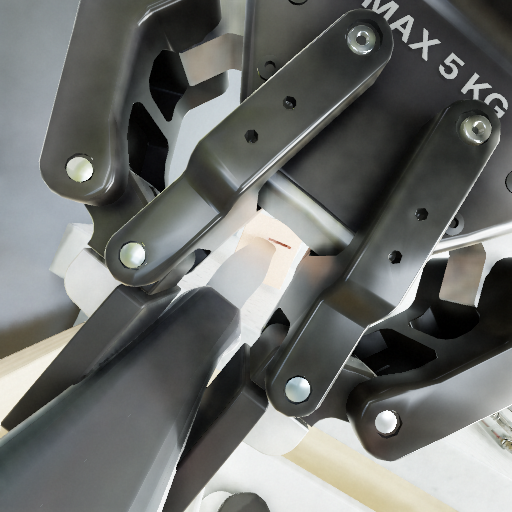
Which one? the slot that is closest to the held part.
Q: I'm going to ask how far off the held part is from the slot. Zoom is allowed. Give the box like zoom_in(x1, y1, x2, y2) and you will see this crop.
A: zoom_in(220, 200, 320, 300)
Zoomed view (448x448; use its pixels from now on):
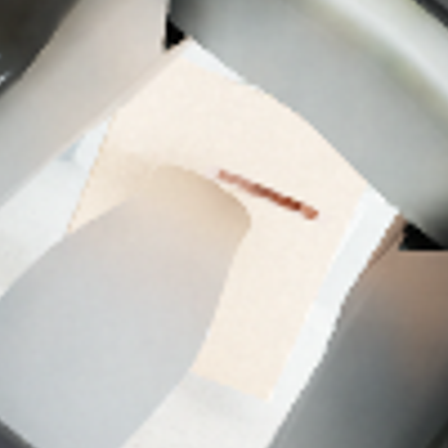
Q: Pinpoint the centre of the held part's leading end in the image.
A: (213, 183)
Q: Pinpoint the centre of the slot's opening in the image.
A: (268, 195)
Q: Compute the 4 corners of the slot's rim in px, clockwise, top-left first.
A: (220, 168), (320, 210), (315, 221), (215, 179)
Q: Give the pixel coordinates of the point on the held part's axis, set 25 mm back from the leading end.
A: (200, 203)
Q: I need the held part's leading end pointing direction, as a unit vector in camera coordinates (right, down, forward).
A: [0.19, -0.26, 0.95]
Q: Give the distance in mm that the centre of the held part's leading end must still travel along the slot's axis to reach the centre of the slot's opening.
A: Unclear when looking along the axis: about 0 to 18 mm. A look from the side would help.
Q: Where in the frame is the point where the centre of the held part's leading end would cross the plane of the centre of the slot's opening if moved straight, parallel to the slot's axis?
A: (213, 183)
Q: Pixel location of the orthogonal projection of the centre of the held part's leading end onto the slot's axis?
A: (269, 195)
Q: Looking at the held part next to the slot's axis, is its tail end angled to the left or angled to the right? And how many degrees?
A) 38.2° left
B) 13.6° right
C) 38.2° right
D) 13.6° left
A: D
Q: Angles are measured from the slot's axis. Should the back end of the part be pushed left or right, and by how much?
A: Right, 13.6°
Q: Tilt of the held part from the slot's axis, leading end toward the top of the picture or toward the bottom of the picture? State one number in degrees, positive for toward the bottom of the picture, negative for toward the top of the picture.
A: -6.0
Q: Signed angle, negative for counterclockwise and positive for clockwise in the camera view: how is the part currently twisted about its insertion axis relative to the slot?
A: 8.0°
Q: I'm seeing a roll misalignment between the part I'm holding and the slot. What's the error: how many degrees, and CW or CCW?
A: 8.0° CW
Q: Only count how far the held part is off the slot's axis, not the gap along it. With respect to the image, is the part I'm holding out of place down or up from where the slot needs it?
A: up
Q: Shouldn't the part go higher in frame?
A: No
